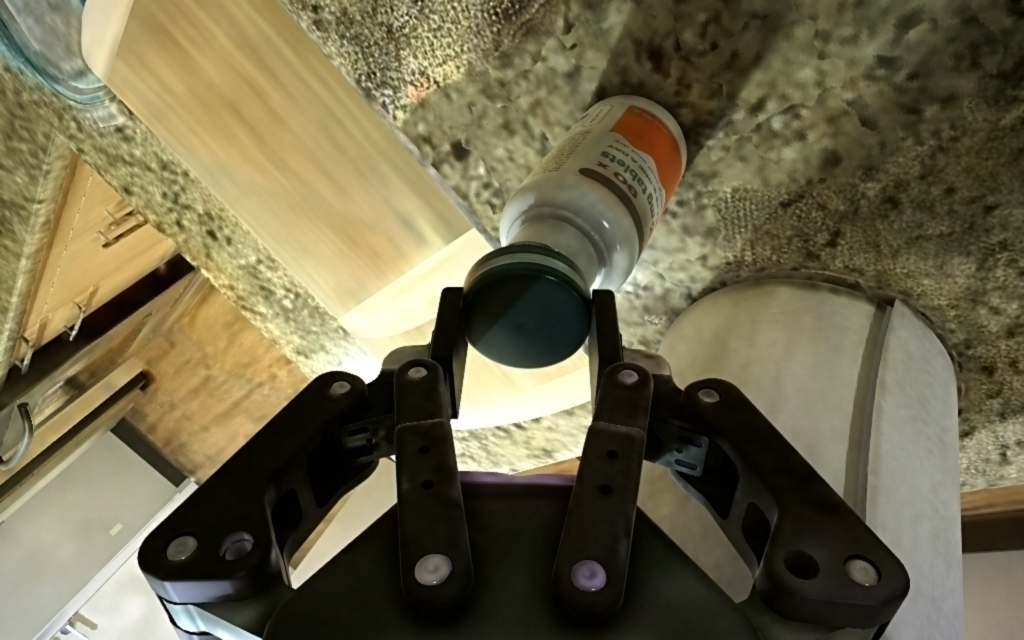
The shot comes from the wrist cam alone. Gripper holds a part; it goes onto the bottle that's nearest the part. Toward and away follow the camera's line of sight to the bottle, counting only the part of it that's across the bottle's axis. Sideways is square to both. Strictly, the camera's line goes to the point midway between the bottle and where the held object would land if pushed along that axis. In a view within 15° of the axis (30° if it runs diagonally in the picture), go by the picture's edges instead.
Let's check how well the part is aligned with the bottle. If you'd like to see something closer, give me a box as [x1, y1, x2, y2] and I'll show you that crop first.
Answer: [410, 170, 620, 380]
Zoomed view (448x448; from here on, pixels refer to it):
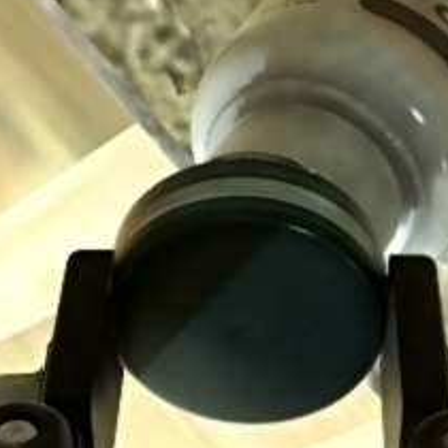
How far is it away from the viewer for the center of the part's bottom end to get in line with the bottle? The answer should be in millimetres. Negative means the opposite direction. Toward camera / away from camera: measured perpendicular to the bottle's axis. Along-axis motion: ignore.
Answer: 1.7
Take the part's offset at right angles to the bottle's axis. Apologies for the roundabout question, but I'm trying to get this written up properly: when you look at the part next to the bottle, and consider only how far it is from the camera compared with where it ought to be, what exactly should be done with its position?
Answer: Move it farther from the camera
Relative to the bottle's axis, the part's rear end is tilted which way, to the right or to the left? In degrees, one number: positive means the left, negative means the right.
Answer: -18
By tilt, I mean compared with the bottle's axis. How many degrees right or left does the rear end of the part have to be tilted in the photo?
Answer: 18° left.
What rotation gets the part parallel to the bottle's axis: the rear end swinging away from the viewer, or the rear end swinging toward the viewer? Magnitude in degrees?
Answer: 10° away
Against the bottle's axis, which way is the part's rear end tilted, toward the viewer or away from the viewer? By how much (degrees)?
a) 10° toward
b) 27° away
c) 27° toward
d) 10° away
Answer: a
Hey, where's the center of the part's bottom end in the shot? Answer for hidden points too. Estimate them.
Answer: (248, 269)
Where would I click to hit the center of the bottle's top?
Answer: (273, 239)
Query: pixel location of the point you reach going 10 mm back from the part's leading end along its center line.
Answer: (244, 313)
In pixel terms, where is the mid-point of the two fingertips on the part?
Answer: (247, 303)
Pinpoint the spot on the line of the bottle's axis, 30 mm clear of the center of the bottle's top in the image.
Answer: (188, 361)
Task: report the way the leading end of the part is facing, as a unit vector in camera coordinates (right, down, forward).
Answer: [0.07, -0.65, 0.75]
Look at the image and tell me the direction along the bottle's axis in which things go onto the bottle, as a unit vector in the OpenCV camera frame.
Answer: [0.42, -0.60, 0.68]
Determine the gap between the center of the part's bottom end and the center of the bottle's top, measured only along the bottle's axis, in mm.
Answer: 10.1
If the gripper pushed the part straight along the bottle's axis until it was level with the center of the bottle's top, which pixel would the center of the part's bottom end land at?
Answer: (275, 231)
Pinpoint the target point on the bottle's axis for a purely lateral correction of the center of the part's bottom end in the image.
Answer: (246, 278)
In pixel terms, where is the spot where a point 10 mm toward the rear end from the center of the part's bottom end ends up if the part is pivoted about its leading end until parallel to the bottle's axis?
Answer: (220, 310)
